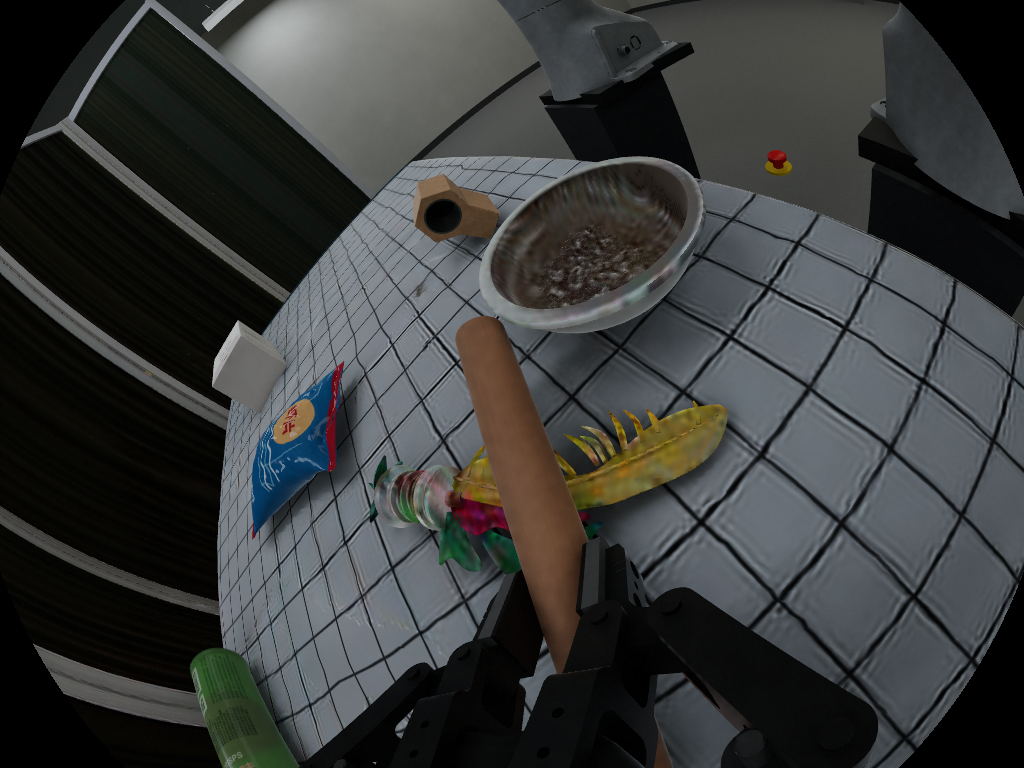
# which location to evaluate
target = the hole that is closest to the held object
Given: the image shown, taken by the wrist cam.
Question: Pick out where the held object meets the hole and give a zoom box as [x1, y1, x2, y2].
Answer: [250, 130, 680, 560]
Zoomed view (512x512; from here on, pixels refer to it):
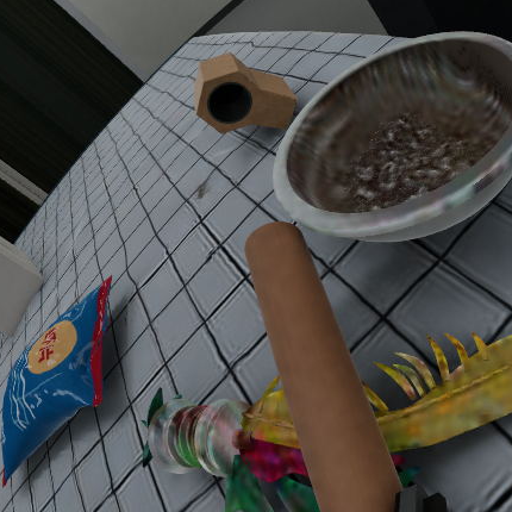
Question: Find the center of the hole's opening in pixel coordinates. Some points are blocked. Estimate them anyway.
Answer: (229, 103)
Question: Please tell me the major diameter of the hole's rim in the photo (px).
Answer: 41 px
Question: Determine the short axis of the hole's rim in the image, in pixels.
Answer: 37 px
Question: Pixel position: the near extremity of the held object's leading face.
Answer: (266, 222)
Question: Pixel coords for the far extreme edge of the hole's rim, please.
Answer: (235, 120)
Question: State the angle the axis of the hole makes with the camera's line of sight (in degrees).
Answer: 21°
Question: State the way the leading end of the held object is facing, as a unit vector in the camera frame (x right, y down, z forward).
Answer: [-0.28, -0.77, 0.58]
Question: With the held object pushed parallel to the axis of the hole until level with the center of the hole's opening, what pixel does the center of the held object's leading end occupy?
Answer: (229, 103)
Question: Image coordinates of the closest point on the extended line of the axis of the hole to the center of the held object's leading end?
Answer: (274, 242)
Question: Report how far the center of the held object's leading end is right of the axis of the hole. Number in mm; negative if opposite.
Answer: -0.4
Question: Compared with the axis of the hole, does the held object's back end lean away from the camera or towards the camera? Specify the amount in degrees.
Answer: Away, 7°
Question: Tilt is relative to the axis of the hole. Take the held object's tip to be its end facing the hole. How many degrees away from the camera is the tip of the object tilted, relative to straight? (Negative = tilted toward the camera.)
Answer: -7°
